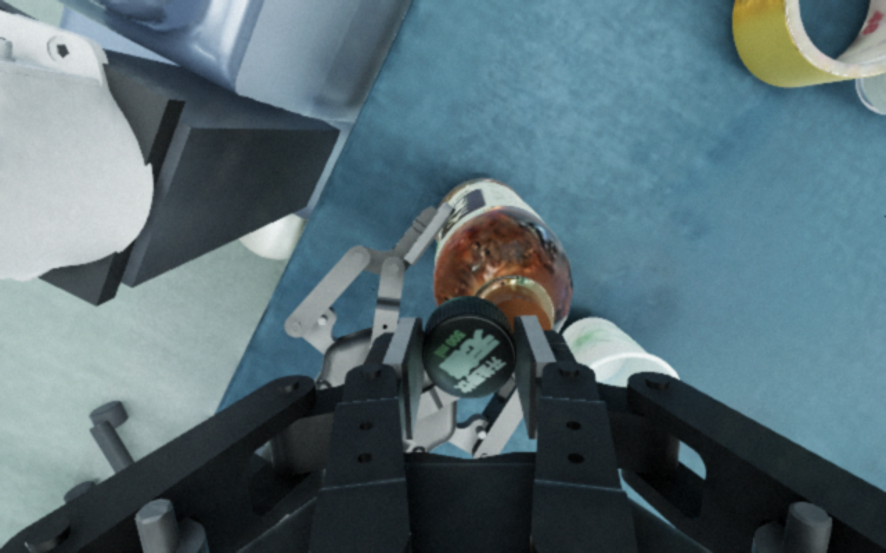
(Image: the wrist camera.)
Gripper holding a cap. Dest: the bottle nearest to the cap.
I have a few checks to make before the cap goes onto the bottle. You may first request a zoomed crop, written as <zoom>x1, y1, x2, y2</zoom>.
<zoom>390, 180, 690, 480</zoom>
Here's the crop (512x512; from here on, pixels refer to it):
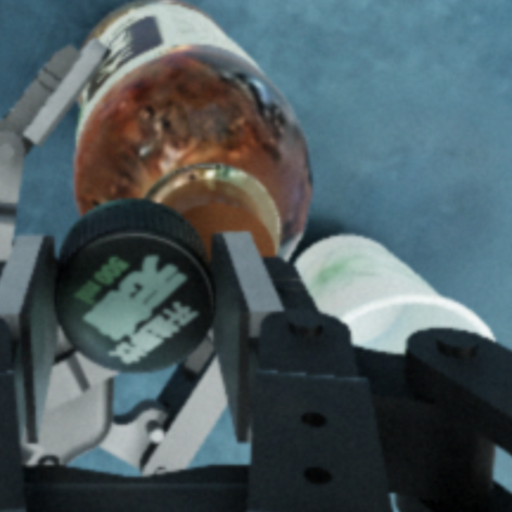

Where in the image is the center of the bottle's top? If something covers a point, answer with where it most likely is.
(214,260)

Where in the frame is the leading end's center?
(132,268)

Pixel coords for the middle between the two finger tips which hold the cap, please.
(133,294)

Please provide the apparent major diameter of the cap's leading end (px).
151 px

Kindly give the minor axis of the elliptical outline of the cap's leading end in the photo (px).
138 px

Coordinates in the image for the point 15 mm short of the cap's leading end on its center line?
(133,301)

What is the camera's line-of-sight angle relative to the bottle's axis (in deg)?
24.0°

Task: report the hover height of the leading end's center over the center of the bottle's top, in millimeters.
3.7 mm

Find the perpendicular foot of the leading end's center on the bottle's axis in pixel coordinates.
(216,267)

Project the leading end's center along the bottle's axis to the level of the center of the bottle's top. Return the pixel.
(132,261)

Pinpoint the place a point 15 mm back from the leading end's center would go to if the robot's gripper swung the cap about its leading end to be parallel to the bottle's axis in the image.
(133,301)

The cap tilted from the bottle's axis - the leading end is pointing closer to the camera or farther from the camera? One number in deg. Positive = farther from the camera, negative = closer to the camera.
-0.2
